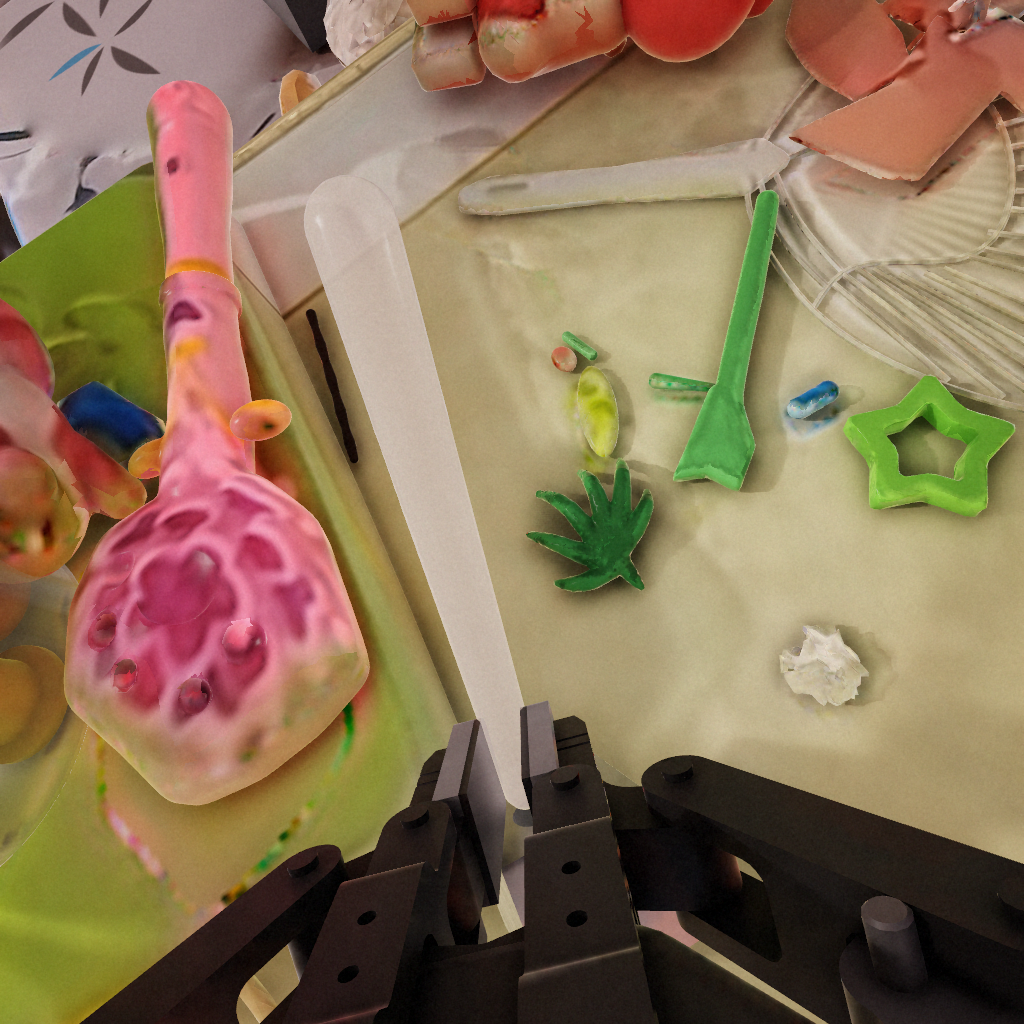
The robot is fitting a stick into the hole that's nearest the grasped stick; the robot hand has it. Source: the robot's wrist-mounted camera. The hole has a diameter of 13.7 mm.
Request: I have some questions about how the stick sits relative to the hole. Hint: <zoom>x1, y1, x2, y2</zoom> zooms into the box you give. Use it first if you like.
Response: <zoom>390, 670, 590, 870</zoom>
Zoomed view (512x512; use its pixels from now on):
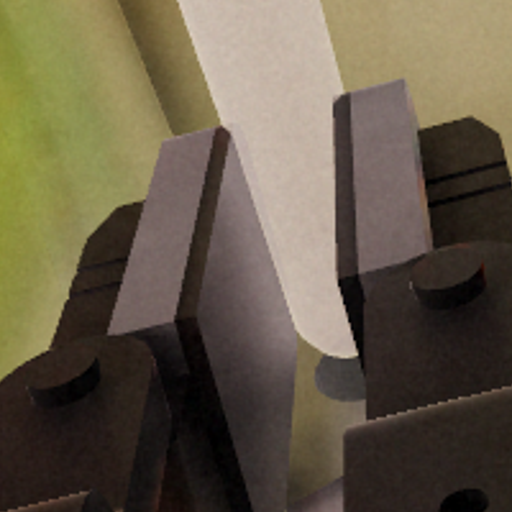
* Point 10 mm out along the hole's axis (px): [345, 257]
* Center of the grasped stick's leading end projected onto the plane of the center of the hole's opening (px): [365, 364]

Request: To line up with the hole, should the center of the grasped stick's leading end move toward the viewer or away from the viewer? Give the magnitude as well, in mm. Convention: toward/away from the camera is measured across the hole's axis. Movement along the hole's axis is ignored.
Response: 0 mm
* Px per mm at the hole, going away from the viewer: 5.4
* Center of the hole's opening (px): [382, 354]
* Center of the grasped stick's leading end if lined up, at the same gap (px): [374, 334]

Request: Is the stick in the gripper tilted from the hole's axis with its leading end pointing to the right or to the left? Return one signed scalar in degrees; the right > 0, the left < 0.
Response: -3.3

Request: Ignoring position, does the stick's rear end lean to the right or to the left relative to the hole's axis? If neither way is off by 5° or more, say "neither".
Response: neither

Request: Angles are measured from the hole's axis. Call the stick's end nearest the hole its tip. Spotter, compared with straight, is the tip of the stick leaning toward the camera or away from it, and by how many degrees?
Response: Away from the camera, 4.8°

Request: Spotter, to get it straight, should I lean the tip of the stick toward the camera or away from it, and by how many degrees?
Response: Toward the camera, 4.8°
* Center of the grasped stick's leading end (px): [358, 344]
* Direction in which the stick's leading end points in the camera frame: [0.28, 0.95, 0.15]
